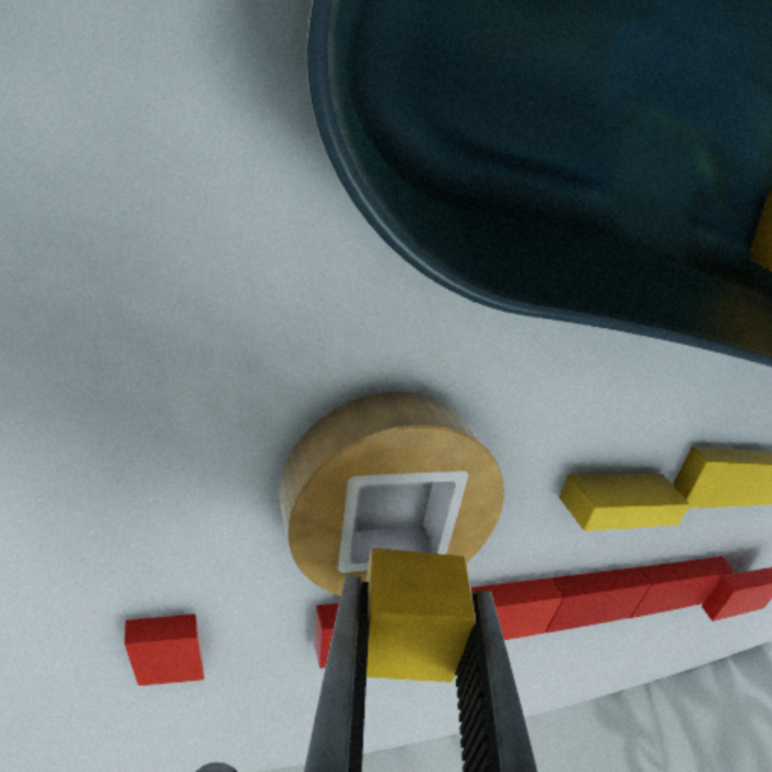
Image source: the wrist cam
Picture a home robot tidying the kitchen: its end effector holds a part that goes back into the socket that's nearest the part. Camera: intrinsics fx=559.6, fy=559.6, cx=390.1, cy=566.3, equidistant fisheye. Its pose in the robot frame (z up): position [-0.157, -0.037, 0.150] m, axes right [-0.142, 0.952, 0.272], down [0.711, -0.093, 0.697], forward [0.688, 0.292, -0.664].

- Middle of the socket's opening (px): (401, 523)
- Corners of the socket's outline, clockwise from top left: (359, 485), (456, 481), (436, 556), (348, 564)
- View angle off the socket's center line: 45 deg
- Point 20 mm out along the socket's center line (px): (420, 567)
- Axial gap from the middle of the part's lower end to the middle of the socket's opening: 17.0 mm
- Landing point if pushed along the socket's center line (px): (396, 548)

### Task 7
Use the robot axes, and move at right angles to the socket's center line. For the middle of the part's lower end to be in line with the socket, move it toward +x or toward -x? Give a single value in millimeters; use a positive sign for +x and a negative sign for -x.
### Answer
-10.9

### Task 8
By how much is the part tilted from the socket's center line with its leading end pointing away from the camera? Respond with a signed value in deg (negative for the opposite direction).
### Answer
8

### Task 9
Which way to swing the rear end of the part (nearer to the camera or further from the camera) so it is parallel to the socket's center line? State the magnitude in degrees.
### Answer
Further, 8 deg

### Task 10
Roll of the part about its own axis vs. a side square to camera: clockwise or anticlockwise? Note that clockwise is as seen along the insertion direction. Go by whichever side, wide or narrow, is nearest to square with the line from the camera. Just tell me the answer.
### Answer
Clockwise

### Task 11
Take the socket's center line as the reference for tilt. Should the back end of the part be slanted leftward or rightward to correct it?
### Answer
It should be slanted rightward.

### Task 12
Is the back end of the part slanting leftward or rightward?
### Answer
It slants leftward.

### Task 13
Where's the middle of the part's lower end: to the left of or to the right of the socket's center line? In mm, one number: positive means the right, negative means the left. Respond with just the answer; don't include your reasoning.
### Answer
-4.6

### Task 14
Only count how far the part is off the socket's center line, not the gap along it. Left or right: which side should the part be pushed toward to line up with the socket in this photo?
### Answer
right

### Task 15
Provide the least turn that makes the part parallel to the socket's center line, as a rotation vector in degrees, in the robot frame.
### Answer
[-16, 1, 0]

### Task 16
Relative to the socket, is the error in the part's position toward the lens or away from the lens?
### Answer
Away from the lens

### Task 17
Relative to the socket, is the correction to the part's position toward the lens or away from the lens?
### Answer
Toward the lens

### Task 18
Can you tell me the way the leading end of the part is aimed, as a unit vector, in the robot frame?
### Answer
[0.02, 0.27, -0.96]
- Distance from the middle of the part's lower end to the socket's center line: 10.9 mm
